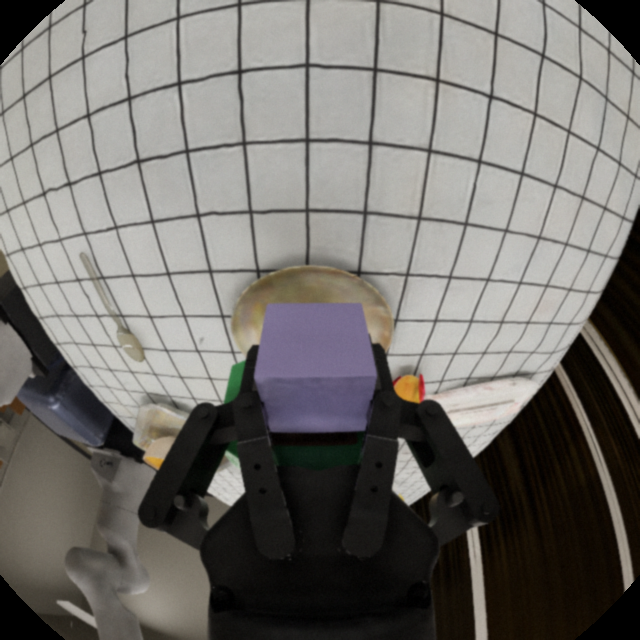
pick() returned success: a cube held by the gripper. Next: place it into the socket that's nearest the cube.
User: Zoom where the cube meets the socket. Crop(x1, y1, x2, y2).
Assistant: crop(170, 250, 430, 510)
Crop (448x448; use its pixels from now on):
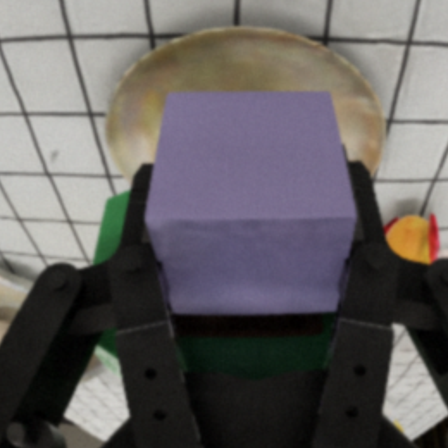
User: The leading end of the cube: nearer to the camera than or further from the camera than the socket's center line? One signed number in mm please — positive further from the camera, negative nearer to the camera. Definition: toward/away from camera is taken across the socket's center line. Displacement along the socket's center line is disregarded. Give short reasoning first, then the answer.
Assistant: Leading end at [253, 253], socket at [230, 263]
Gap along the axis ≈ 2.6 mm
Pushed straight in, it lands at [253, 257]
Its miss has a component of 4.7 px further from the camera
Scale that way ≈ 2.52 px/mm
Offset = 4.7 / 2.52 = 1.9 mm
Answer: 1.9
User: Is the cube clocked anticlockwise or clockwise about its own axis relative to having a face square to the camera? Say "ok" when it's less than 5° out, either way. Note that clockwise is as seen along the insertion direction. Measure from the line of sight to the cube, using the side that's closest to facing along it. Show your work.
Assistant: Across its leading end, its midline runs from [177, 253] to [329, 251]
Square to the camera, that would run from [178, 252] to [329, 252]
So it's rolled about 1° anticlockwise
Answer: ok
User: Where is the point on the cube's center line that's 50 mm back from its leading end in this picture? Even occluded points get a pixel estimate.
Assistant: [253, 144]
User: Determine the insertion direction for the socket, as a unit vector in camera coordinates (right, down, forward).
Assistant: [-0.01, 0.74, 0.67]
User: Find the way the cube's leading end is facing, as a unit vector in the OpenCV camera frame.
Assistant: [-0.01, 0.76, 0.65]
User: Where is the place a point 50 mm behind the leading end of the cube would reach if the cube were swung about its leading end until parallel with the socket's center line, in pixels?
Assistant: [253, 148]
